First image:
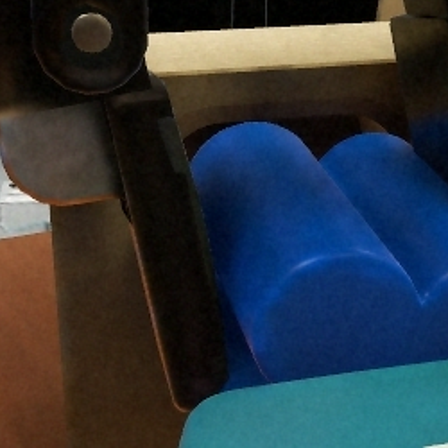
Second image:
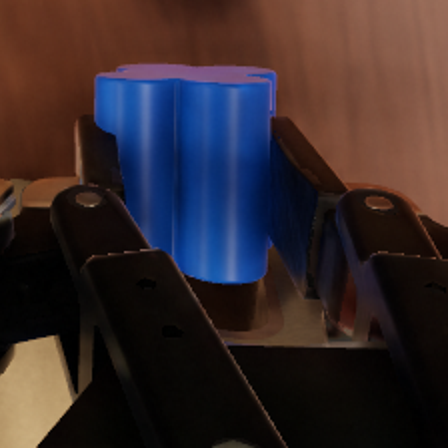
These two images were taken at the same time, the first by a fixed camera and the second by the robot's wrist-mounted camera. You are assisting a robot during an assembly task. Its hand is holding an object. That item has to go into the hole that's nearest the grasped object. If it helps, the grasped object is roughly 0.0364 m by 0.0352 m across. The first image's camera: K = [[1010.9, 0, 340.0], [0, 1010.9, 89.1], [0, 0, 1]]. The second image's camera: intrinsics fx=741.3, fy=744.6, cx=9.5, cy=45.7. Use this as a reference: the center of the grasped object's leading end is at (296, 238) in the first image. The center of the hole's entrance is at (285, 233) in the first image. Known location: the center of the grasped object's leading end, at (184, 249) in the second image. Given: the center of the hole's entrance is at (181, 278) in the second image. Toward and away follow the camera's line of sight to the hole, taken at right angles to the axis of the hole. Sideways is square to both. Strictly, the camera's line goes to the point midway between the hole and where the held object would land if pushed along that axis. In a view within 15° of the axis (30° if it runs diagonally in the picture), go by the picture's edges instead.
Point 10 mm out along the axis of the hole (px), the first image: (298, 254)
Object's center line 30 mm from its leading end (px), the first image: (367, 350)
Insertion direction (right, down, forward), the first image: [-0.24, -0.17, 0.96]
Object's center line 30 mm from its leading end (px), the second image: (186, 116)
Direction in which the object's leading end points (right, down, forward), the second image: [0.00, 1.00, 0.07]
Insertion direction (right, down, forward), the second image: [-0.05, 0.97, 0.23]
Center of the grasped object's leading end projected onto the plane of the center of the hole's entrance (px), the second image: (180, 281)
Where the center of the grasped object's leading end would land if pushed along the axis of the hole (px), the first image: (286, 222)
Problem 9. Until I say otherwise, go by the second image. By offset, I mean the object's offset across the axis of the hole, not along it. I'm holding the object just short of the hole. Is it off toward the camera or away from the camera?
It's off toward the camera.
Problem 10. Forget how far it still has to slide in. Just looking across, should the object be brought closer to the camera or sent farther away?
farther away
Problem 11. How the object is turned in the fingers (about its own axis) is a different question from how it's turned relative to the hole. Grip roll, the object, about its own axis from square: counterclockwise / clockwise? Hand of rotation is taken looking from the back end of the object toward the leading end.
Clockwise
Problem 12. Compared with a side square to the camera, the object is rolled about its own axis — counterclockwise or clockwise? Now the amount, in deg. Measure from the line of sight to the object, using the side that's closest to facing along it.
Clockwise, 9°
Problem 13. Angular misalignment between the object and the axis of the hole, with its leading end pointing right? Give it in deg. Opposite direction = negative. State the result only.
5
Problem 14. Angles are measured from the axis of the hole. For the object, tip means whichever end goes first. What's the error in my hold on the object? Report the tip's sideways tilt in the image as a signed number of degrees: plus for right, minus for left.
5°
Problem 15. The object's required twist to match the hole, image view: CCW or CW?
CCW
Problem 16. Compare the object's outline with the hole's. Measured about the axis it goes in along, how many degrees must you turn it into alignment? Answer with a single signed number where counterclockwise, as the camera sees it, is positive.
+11 degrees
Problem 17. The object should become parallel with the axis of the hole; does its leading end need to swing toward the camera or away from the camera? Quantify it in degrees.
Away, 8°
